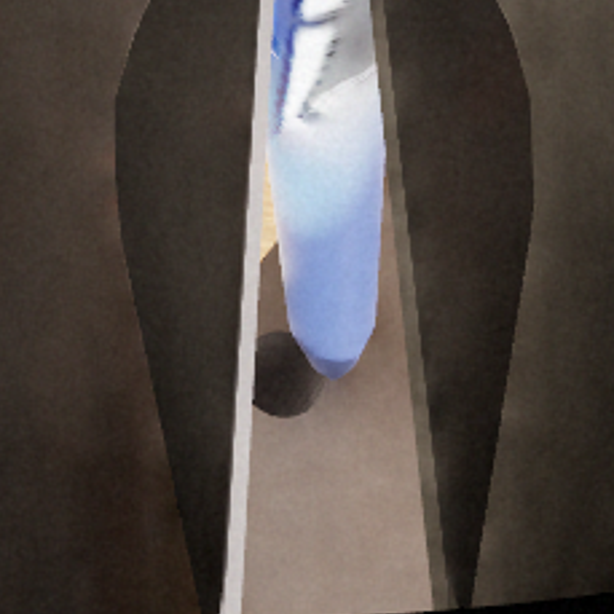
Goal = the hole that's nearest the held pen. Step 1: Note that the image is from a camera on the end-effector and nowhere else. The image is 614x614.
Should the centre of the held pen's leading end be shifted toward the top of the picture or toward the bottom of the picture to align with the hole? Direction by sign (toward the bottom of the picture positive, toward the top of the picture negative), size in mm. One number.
0.8
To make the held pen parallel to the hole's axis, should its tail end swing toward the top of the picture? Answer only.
Yes
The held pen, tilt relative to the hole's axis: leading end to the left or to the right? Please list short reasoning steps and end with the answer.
Leading end at (334, 371)
50 mm back along its center line: (328, 213)
If it were straight, that would be at (443, 208)
The difference has a component of 112.1 px to the left
At about 8.79 px/mm, that's 112.1 / 8.79 = 12.8 mm
Its tail end leans asin(12.8 / 50) = 15° that way, so its leading end points to the right
=> Right
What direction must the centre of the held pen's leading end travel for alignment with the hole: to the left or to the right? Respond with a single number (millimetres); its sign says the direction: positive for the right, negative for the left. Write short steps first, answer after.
Leading end at (334, 371), hole at (282, 373)
Gap along the axis ≈ 0.5 mm
Pushed straight in, it lands at (333, 373)
Its miss has a component of 50.5 px to the right
Scale that way ≈ 6.97 px/mm
Offset = 50.5 / 6.97 = 7.2 mm
=> -7.2
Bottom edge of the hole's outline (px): (280, 417)
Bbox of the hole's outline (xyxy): [238, 330, 326, 417]
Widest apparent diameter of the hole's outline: 90 px
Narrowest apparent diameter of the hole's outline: 84 px
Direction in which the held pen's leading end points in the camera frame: [-0.02, 0.58, 0.81]
